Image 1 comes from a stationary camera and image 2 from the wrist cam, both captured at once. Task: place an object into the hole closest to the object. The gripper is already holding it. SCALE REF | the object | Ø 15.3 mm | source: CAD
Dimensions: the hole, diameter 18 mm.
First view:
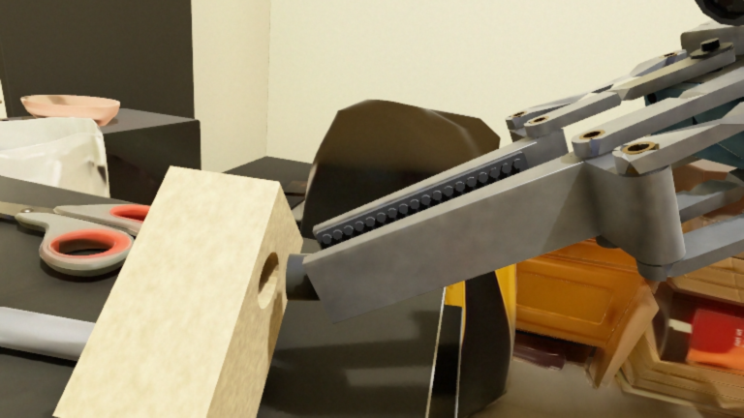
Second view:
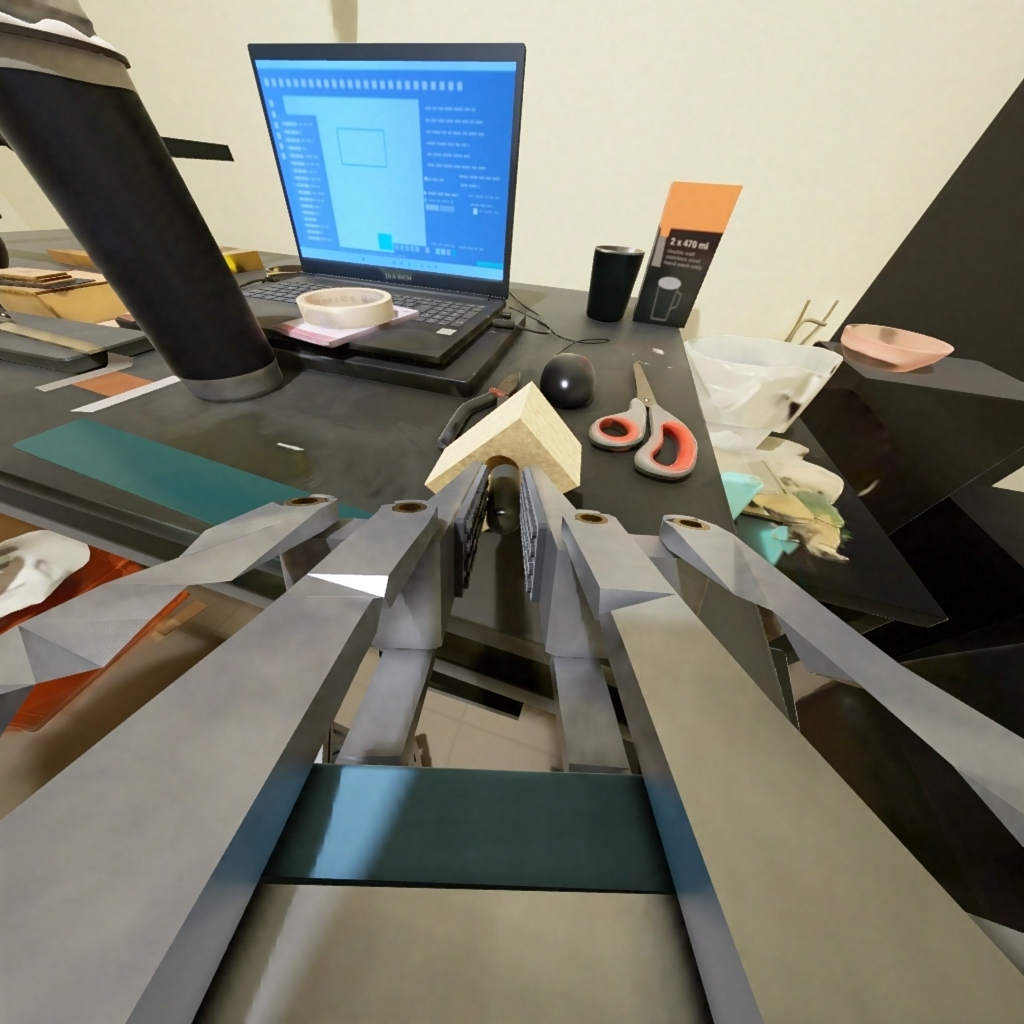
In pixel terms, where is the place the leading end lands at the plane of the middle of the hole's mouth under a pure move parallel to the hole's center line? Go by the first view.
[272, 274]
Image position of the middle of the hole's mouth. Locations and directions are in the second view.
[501, 470]
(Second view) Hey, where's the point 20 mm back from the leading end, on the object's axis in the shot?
[503, 504]
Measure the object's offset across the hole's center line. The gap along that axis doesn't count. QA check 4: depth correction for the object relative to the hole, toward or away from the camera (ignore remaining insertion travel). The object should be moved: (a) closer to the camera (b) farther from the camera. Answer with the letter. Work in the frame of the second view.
b
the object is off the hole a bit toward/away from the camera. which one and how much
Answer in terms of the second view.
toward, 1.1 mm
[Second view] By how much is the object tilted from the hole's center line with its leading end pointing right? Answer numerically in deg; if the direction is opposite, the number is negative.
-8
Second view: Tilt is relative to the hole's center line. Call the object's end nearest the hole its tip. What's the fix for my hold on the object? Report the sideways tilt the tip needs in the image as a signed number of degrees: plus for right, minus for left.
8°
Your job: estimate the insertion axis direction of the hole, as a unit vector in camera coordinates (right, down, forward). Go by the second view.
[0.18, -0.71, 0.68]
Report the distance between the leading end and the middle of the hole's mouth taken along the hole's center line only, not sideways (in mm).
5.8
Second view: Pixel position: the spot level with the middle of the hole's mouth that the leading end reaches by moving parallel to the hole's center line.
[508, 470]
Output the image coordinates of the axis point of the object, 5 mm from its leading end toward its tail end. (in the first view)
[305, 277]
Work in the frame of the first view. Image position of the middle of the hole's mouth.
[268, 280]
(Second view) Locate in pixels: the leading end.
[505, 477]
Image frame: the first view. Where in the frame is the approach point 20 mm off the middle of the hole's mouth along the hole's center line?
[330, 290]
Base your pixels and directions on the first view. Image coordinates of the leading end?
[289, 276]
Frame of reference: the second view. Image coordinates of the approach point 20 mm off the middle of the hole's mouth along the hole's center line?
[492, 497]
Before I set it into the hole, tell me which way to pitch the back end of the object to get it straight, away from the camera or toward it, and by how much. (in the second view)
Away from the camera by 7°
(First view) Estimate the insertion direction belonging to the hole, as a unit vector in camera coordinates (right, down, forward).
[-0.99, -0.15, 0.09]
